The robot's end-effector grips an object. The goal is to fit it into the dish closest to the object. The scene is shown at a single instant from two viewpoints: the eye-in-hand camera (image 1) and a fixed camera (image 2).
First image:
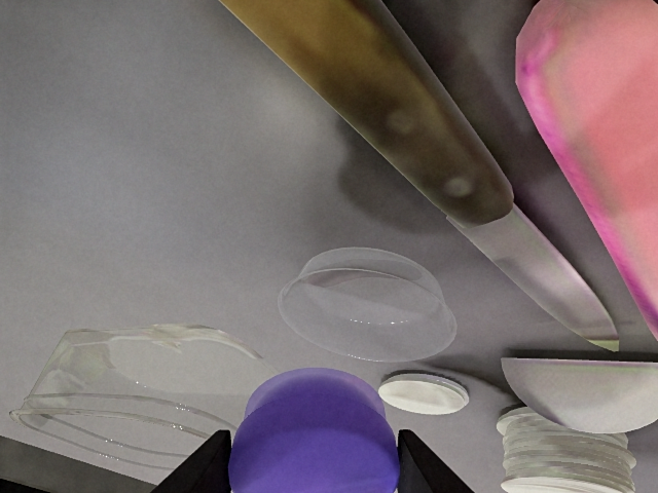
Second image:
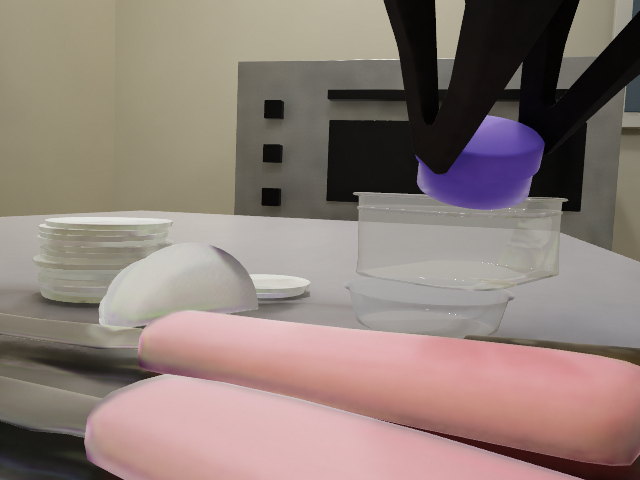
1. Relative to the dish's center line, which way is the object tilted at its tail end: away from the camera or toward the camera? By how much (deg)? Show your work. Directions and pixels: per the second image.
If it were straight, the object would be seen about 91° from end-on
It's seen about 66° from end-on
Its tail end leans 91 - 66 = 25° toward the camera, so its leading end points away from the camera
Answer: 25 deg toward
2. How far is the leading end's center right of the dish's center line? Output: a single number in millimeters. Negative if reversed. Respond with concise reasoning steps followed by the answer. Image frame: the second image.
Leading end at [472, 184], dish at [427, 289]
Gap along the axis ≈ 37.6 mm
Pushed straight in, it lands at [465, 293]
Its miss has a component of 38.4 px right
Scale that way ≈ 2.91 px/mm
Offset = 38.4 / 2.91 = 13.2 mm
Answer: 13.2
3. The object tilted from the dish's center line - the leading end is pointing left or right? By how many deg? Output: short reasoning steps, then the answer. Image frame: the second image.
Leading end at [472, 184]
10 mm back along its center line: [476, 157]
If it were straight, that would be at [473, 155]
The difference has a component of 2.4 px right
At about 3.08 px/mm, that's 2.4 / 3.08 = 0.8 mm
Its tail end leans asin(0.8 / 10) = 5° that way, so its leading end points left
Answer: 5 deg left
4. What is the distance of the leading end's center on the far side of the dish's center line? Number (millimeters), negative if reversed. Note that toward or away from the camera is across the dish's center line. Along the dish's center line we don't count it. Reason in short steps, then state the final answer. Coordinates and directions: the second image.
The second image: leading end at [472, 184], dish at [427, 289]
The first image: leading end at [315, 417], dish at [364, 320]
Let g be the gap along the axis, d the offset away from the second image's camera, and s the offset to the right in the second image
s ≈ 13.2 mm
In the second image it looks 36.5 mm out along the axis: 0.99 g + 0.16 d - 0.01 s = 36.5
In the first image it looks -8.6 mm across the axis (right is positive): -0.59 d - 0.81 s = -8.6
Solving: g = 37.6 mm, d = -3.5 mm
Answer: -3.5
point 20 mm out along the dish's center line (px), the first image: [354, 377]
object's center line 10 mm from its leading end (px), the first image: [314, 450]
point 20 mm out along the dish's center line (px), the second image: [430, 233]
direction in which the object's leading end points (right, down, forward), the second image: [-0.02, 0.86, 0.50]
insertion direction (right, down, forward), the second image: [-0.04, 1.00, 0.08]
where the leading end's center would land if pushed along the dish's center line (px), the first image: [340, 300]
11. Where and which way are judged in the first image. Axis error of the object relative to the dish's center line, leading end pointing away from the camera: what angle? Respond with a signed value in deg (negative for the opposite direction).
23
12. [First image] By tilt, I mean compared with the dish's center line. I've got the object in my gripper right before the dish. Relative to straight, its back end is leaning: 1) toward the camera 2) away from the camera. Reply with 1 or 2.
1
